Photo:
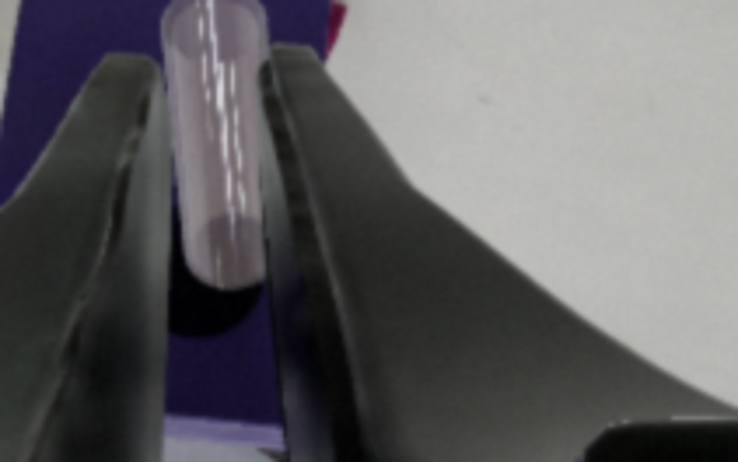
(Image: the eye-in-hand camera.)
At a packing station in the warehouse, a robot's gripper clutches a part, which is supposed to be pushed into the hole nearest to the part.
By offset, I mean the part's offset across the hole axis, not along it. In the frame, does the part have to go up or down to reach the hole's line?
It has to go down in the frame.

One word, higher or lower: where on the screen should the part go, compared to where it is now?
lower

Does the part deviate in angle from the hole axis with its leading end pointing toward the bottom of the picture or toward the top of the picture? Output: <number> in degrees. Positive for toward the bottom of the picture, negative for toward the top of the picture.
21

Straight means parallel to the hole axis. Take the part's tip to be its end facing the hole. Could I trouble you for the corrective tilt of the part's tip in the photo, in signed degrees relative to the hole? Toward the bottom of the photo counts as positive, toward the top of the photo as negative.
-21°

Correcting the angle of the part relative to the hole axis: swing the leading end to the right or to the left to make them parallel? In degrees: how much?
Left, 3°

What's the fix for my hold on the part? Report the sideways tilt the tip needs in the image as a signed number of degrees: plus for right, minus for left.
-3°
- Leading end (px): (232,248)
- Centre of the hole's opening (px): (197,268)
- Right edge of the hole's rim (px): (266,268)
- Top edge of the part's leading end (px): (233,208)
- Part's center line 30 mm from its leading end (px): (216,57)
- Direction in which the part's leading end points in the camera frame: [0.03, 0.70, 0.71]
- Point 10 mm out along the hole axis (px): (195,247)
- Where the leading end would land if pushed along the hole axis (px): (232,259)
